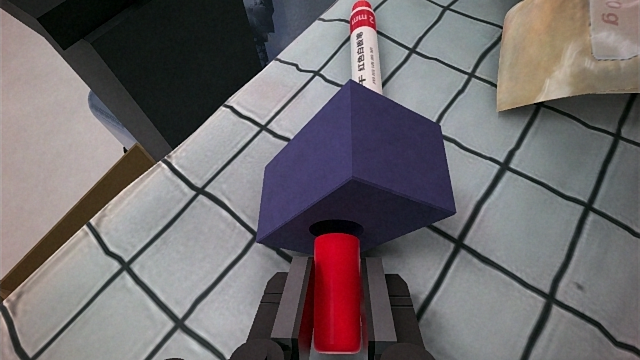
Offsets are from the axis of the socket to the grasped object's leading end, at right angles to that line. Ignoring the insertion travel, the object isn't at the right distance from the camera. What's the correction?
Bring it closer to the camera.
